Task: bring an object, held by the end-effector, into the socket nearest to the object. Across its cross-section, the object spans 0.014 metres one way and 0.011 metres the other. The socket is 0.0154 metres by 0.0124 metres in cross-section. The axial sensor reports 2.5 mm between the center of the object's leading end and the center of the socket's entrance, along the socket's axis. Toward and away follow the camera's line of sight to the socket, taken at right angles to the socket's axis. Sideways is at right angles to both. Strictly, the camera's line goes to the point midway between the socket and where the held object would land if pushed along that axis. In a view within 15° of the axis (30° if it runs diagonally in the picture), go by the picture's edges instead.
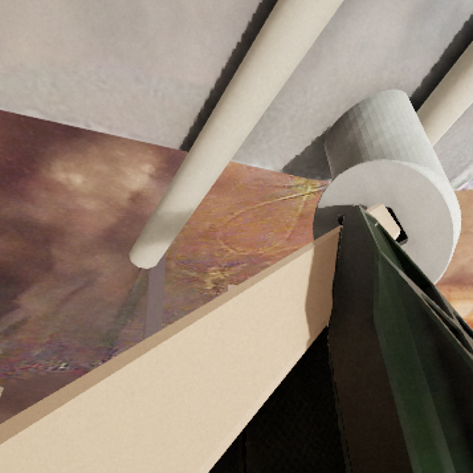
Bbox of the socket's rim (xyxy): [347, 204, 410, 263]
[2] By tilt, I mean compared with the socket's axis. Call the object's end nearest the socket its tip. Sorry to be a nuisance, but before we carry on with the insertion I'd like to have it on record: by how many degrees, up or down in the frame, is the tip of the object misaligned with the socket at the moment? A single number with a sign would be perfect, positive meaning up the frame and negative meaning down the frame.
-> +4°
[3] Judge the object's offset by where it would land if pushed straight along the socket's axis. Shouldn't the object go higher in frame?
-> No
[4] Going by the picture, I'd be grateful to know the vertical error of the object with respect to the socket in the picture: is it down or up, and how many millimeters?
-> Up, 2.2 mm
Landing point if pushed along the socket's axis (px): (374, 228)
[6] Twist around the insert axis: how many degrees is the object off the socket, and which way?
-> 4°, counterclockwise
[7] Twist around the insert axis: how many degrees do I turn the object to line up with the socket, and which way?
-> 4°, clockwise
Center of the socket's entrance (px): (378, 235)
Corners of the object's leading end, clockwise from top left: (344, 226), (381, 201), (402, 232), (364, 256)
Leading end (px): (372, 229)
